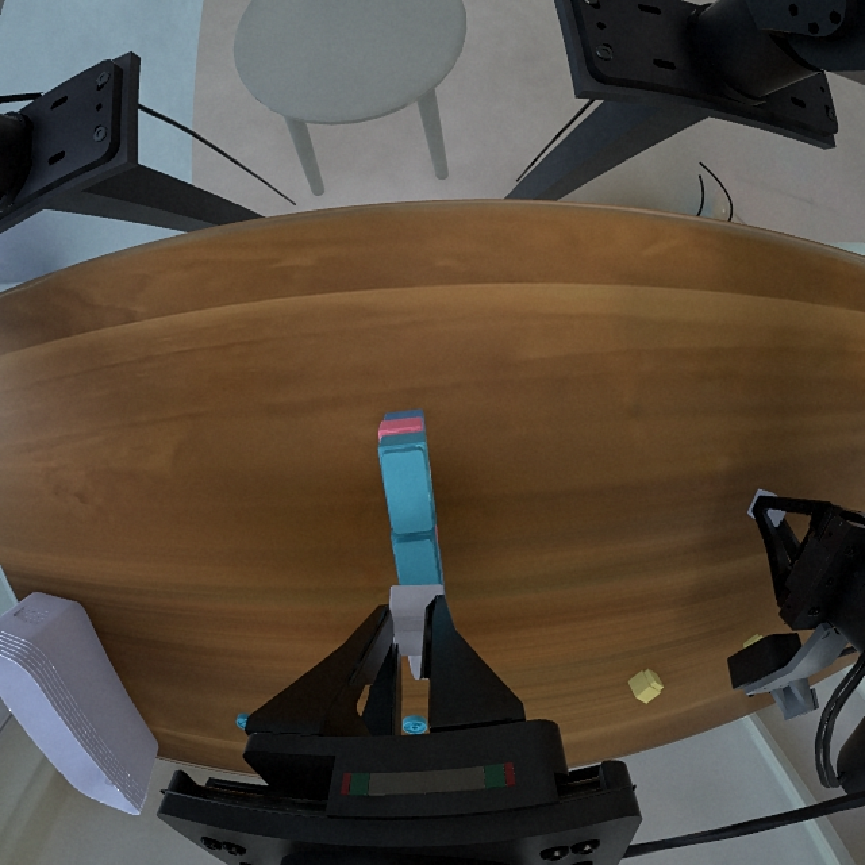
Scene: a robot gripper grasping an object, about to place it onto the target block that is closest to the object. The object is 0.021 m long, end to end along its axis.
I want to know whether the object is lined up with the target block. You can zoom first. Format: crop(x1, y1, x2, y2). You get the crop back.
crop(360, 480, 560, 680)
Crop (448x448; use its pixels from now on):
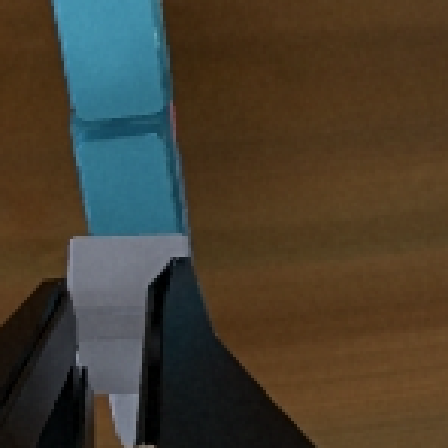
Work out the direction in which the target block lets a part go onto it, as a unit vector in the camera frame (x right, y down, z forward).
[-0.03, -0.31, 0.95]
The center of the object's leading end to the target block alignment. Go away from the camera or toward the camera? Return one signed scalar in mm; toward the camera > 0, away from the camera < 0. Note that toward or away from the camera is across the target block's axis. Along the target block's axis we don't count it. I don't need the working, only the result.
-7.9
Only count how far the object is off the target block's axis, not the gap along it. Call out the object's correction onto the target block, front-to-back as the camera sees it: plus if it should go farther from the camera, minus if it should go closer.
+7.9 mm
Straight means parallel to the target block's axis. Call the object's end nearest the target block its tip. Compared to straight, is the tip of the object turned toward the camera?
Yes
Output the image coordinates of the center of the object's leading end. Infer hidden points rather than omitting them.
(131, 270)
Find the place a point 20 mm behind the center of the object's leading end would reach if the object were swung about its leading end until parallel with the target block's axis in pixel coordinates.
(132, 347)
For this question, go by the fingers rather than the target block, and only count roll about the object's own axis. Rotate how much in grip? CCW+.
+9°
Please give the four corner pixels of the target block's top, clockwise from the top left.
(75, 142), (164, 133), (183, 279), (101, 287)
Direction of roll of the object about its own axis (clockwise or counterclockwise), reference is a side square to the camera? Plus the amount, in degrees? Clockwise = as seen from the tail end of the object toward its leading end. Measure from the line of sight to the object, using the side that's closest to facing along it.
counterclockwise, 3 degrees
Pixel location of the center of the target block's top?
(131, 214)
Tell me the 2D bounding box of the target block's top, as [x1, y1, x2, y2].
[75, 133, 183, 287]
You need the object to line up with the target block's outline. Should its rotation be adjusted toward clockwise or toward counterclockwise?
It should be adjusted toward counterclockwise.
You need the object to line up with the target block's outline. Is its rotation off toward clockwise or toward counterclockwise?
It's off toward clockwise.
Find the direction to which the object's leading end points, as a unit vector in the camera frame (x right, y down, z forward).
[-0.02, -0.50, 0.86]
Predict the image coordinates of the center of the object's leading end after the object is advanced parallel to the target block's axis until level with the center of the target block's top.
(130, 183)
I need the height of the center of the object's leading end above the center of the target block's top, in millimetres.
27.8 mm
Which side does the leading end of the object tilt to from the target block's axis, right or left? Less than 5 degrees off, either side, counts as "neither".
neither
